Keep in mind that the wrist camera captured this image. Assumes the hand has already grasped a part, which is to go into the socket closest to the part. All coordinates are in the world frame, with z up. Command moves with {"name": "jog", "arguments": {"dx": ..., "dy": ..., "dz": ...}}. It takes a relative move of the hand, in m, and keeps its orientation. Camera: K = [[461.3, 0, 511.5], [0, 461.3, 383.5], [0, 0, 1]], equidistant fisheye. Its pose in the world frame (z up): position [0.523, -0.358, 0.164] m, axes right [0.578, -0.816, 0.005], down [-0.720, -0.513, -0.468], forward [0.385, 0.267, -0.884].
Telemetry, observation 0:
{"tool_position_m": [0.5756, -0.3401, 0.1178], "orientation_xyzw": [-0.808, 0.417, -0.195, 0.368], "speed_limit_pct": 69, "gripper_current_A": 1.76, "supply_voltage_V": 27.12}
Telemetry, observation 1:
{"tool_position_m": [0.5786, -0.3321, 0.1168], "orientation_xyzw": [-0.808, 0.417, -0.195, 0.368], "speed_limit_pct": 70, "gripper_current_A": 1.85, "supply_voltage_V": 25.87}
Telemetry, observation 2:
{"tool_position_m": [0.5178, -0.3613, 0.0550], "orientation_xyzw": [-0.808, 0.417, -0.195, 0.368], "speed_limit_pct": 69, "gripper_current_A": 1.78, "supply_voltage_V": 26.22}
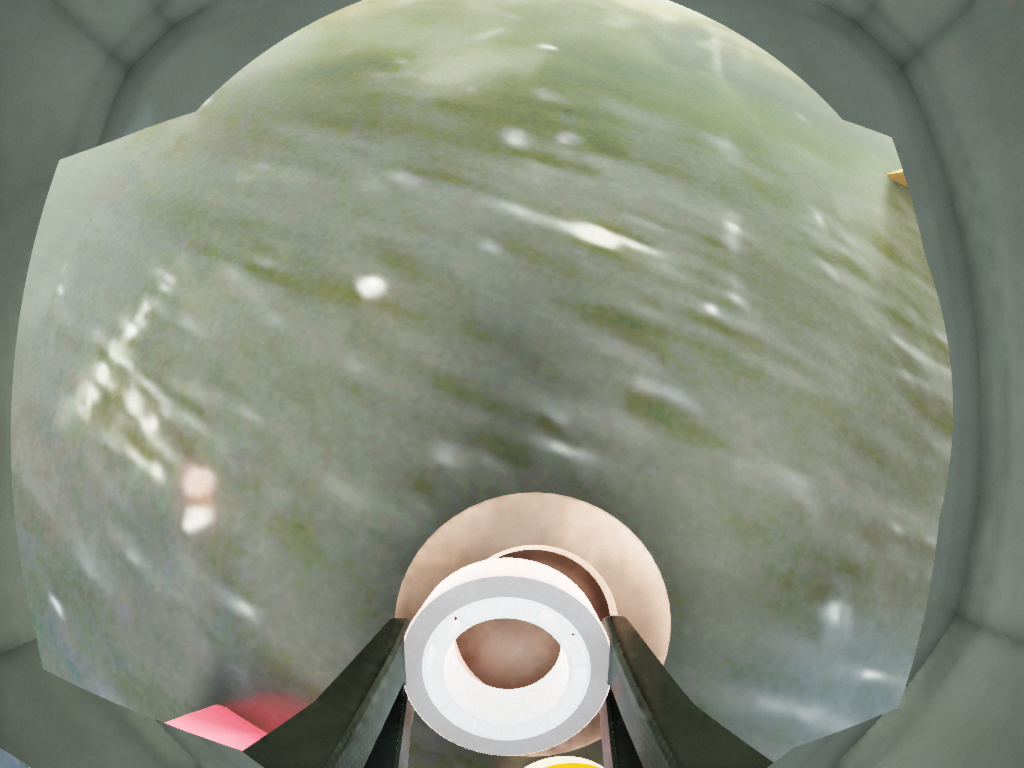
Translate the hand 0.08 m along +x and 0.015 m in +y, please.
{"name": "jog", "arguments": {"dx": 0.0800, "dy": 0.0150, "dz": 0.0000}}

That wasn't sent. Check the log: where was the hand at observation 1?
[0.5786, -0.3321, 0.1168]

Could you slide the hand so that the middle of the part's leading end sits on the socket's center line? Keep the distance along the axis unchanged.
{"name": "jog", "arguments": {"dx": 0.0074, "dy": -0.0036, "dz": 0.0000}}
